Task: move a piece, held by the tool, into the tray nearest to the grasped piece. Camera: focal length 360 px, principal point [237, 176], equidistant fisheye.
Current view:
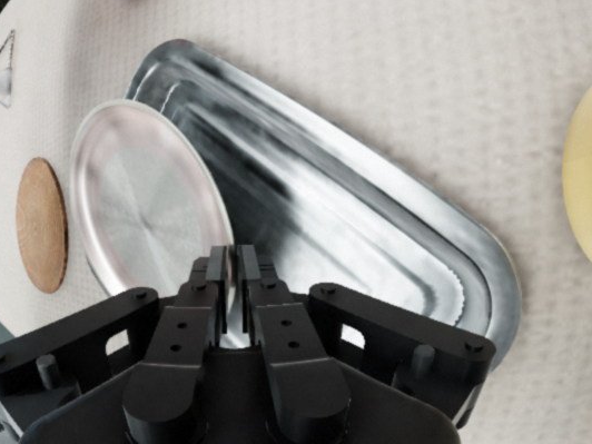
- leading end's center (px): [145, 224]
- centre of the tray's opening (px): [217, 269]
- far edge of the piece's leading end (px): [101, 234]
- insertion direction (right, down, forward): [0.60, 0.02, 0.80]
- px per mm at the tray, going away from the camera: 1.4
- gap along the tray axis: 13.8 mm
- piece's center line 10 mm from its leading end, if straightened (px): [131, 226]
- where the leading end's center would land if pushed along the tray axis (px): [163, 223]
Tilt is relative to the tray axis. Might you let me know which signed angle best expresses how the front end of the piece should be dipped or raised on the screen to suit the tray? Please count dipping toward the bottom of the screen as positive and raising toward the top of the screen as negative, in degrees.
+14°
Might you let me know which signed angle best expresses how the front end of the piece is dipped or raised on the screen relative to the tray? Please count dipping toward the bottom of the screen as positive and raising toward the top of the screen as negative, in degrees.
-14°
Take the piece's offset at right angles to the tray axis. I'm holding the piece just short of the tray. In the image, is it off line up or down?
up
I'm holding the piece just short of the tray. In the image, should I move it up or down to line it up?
down
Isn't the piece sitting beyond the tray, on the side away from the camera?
Yes
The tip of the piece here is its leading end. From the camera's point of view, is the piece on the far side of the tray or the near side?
The far side
